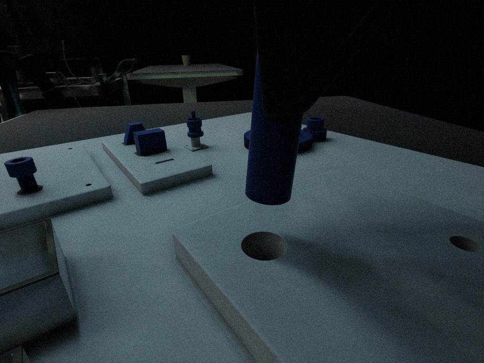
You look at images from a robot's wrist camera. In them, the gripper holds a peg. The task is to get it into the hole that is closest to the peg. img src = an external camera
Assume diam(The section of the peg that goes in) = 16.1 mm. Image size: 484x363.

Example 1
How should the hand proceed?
Tilt the peg's top 5° to the left and 4° toward the viewer, pivoting on its bottom. Shift the peg 1.0 mm to the left and 3.3 mm toward the viewer. Then slide it straight in.
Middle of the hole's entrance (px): (264, 244)
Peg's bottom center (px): (267, 195)
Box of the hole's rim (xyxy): [241, 231, 286, 260]
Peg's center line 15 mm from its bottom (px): (272, 154)
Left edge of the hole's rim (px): (241, 243)
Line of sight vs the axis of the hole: 52°
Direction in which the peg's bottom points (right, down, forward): [-0.08, 0.93, 0.36]
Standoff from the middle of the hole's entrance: 18.9 mm
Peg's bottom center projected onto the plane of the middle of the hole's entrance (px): (266, 239)
